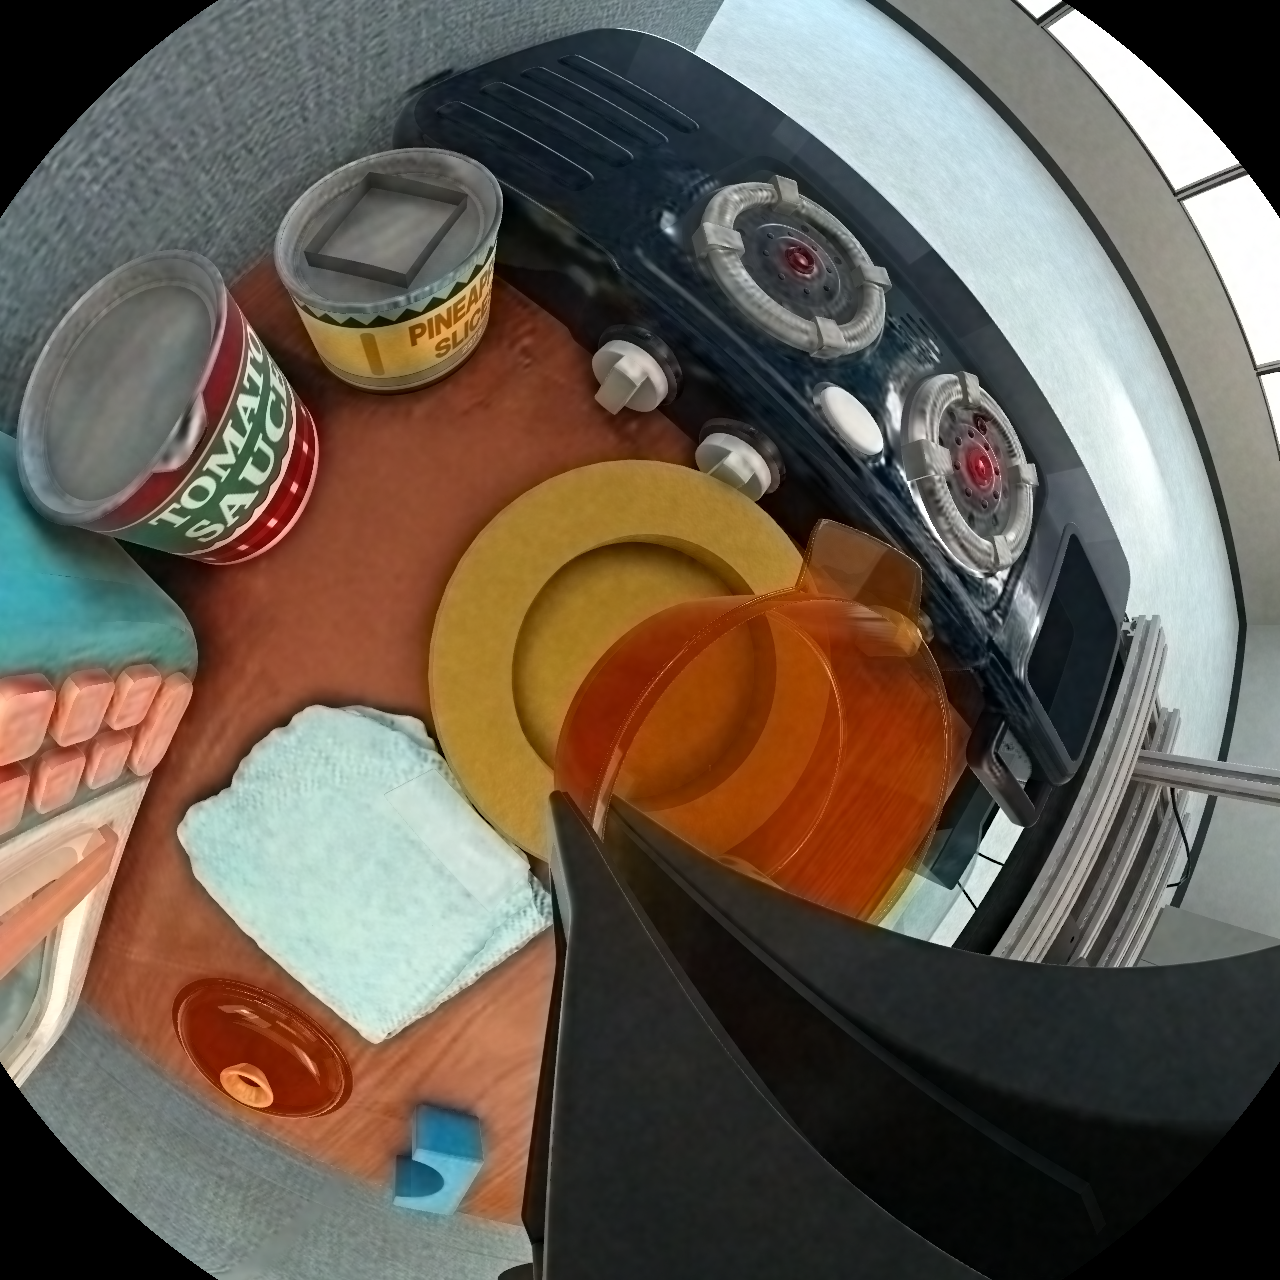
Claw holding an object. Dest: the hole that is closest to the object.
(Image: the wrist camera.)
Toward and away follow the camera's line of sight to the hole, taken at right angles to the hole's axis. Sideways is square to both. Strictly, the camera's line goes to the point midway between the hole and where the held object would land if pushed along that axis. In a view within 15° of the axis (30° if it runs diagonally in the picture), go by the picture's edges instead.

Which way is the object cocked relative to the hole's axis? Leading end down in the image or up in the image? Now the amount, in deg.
2 degrees up

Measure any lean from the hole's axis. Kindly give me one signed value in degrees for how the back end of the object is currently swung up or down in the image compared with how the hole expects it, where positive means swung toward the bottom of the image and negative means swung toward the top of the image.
+2°

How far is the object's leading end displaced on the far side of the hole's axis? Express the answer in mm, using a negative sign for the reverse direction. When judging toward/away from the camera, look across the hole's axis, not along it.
10.5

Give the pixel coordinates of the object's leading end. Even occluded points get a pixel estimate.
(718, 765)

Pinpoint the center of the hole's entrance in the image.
(655, 675)

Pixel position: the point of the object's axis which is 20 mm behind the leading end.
(763, 791)

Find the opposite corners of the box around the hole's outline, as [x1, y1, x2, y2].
[512, 533, 776, 811]

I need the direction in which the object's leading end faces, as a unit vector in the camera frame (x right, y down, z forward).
[-0.35, -0.08, 0.93]

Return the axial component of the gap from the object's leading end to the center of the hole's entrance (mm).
38.6

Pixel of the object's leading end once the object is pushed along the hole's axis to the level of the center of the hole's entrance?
(664, 736)

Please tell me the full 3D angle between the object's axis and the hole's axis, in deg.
5
